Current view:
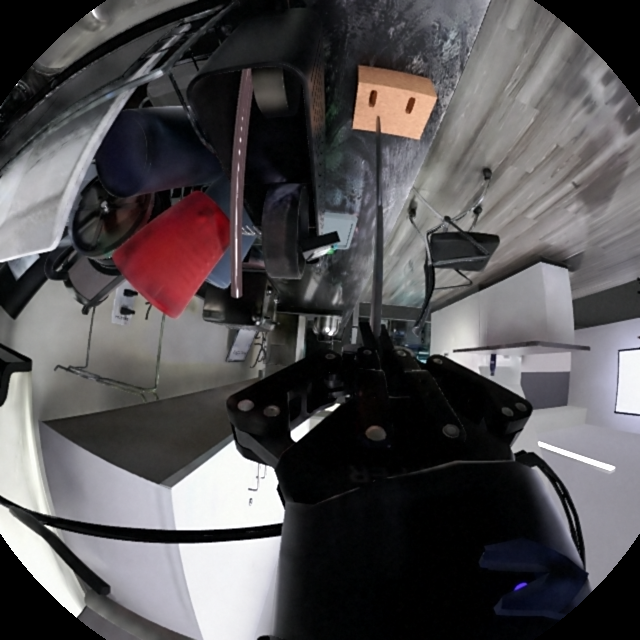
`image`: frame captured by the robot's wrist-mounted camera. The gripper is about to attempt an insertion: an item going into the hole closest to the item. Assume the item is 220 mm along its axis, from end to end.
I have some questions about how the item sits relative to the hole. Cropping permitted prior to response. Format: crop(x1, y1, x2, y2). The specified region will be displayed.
crop(320, 70, 420, 170)
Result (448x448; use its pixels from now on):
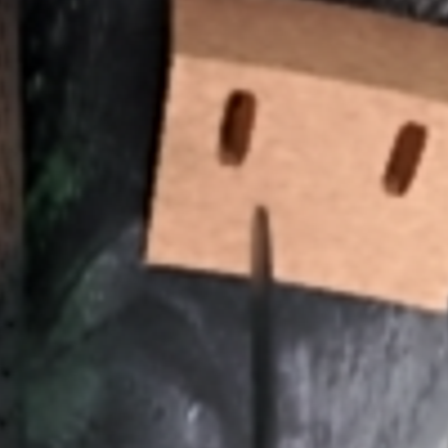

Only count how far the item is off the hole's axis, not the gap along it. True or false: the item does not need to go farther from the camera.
True

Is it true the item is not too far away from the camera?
No
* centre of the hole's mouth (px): (236, 129)
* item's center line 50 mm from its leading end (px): (264, 381)
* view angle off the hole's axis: 34°
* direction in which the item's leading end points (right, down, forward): [0.09, -0.99, 0.13]
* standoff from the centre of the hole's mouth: 29 mm
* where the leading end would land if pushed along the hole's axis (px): (252, 139)
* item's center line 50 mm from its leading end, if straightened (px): (266, 380)
